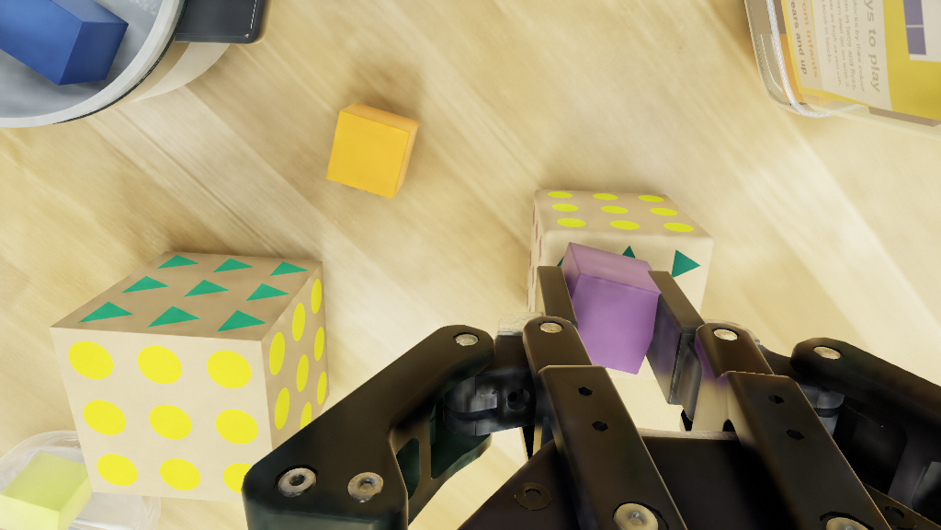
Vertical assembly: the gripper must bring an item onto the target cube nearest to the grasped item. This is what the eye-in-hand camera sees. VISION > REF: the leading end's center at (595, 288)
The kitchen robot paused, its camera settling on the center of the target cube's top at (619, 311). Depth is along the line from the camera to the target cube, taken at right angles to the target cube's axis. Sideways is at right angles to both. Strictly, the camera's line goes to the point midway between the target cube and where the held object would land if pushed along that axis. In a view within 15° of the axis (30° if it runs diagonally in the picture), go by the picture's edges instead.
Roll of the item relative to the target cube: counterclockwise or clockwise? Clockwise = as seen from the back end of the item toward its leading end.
clockwise

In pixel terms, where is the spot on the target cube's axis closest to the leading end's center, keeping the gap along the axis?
(624, 321)

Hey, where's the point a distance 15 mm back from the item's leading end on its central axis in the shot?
(603, 309)

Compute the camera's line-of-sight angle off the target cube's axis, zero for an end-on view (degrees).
29

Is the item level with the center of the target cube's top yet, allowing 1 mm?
no

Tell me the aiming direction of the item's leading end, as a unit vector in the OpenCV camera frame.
[0.05, -0.37, 0.93]

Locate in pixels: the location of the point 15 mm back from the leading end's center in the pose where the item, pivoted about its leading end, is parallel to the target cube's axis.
(603, 309)

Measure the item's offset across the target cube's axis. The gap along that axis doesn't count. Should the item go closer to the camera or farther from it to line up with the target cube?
Farther

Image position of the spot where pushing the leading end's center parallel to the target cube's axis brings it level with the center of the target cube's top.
(591, 278)
